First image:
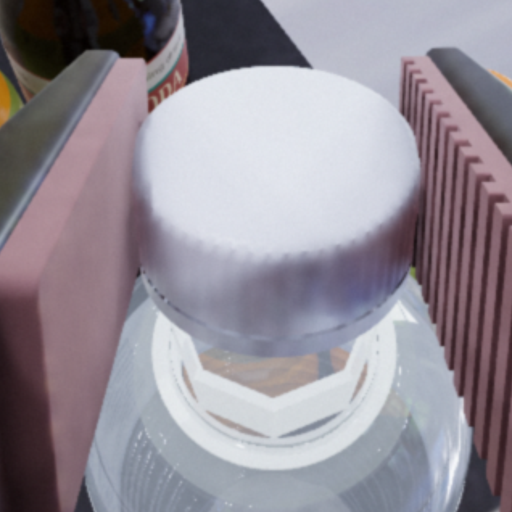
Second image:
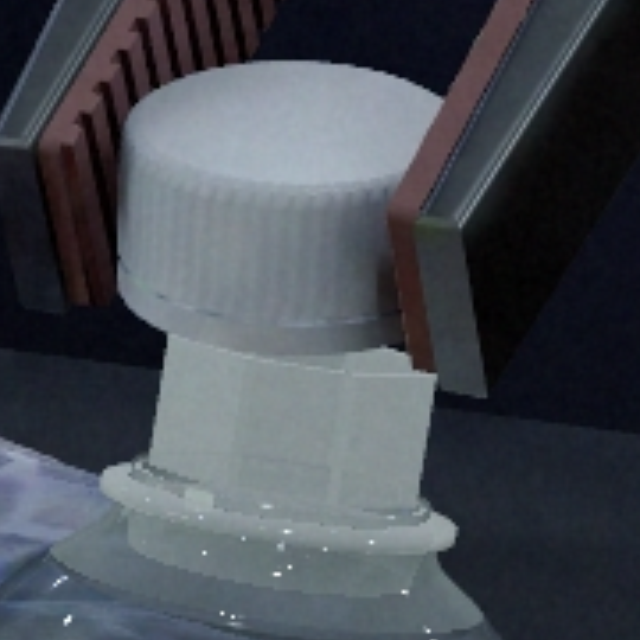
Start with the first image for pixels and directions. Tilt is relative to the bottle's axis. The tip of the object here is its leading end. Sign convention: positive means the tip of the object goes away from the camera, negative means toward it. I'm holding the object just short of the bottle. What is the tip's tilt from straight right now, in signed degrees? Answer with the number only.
-18
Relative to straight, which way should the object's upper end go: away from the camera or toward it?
Its upper end should go toward the camera.
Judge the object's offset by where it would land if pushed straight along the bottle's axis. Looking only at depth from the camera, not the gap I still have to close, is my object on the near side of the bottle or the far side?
It's on the far side.
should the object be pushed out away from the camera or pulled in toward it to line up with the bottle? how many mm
pulled in toward the camera, 4.2 mm
